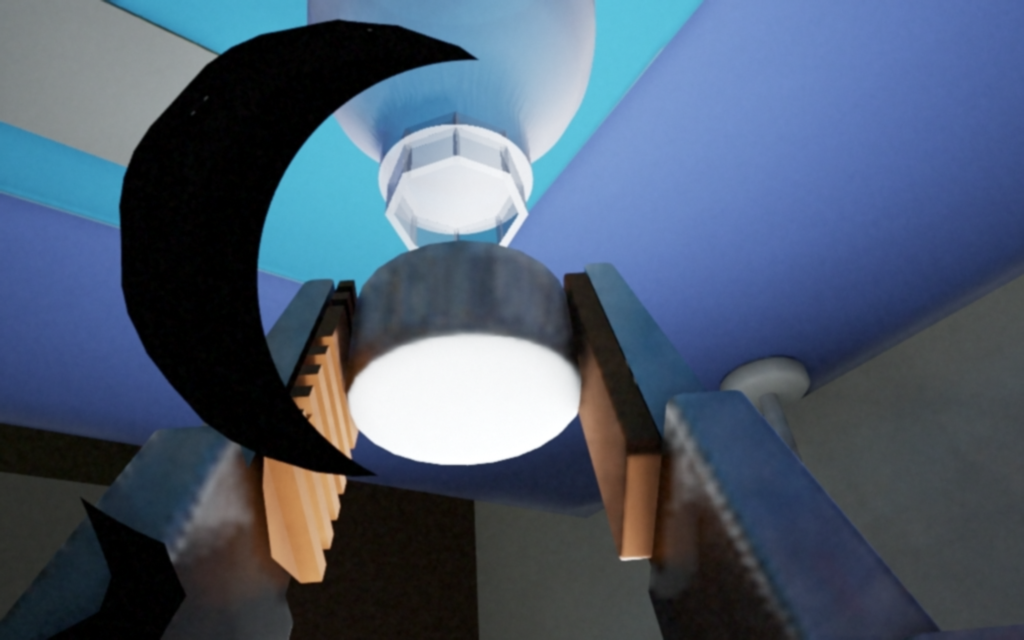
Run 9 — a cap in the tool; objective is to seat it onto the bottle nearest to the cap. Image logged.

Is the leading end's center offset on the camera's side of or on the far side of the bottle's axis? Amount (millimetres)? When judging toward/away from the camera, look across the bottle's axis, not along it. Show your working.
Leading end at (463, 314), bottle at (457, 214)
Gap along the axis ≈ 26.3 mm
Pushed straight on, it lands at (459, 191)
Its miss has a component of 23.2 px towards the camera
Scale that way ≈ 4.43 px/mm
Offset = 23.2 / 4.43 = 5.2 mm
So: camera's side, 5.2 mm
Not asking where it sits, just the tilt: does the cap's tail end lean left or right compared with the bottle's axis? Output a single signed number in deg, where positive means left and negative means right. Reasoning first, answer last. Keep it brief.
Leading end at (463, 314)
10 mm back along its center line: (465, 371)
If it were straight, that would be at (464, 374)
The difference has a component of 0.2 px right
At about 7.59 px/mm, that's 0.2 / 7.59 = 0.0 mm
Its tail end leans asin(0.0 / 10) = 0° that way
So: 0
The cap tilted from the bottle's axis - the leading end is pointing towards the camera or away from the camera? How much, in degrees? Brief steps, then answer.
If it were straight, the cap would be seen about 52° from end-on
It's seen about 48° from end-on
Its tail end leans 52 - 48 = 4° towards the camera, so its leading end points away from the camera
So: away, 4 degrees
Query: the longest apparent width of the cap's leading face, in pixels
212 px
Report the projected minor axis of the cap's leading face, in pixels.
142 px
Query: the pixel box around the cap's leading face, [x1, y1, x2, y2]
[355, 234, 567, 376]
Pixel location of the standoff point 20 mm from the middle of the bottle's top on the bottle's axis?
(459, 303)
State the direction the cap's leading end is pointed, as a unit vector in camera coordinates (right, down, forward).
[-0.08, -0.75, 0.65]
